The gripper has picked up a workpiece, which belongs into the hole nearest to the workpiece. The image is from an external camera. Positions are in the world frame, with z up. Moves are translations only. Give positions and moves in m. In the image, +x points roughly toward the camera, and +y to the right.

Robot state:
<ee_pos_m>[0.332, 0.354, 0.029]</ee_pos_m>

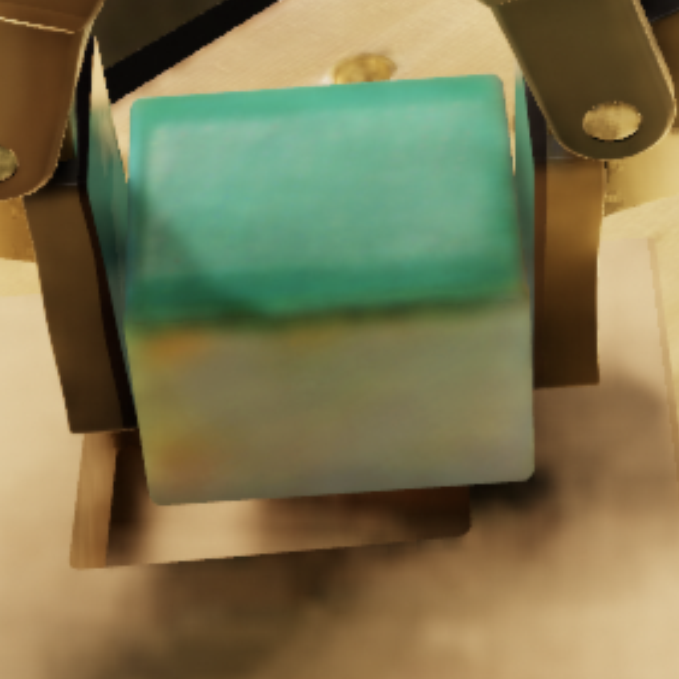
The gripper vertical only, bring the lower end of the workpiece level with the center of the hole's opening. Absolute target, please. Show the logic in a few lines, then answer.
Now at [0.332, 0.354, 0.029]
Move by [0.000, 0.000, -0.005]
x: 0.332 + 0.000 = 0.332
y: 0.354 + 0.000 = 0.354
z: 0.029 - 0.005 = 0.024
Answer: [0.332, 0.354, 0.024]
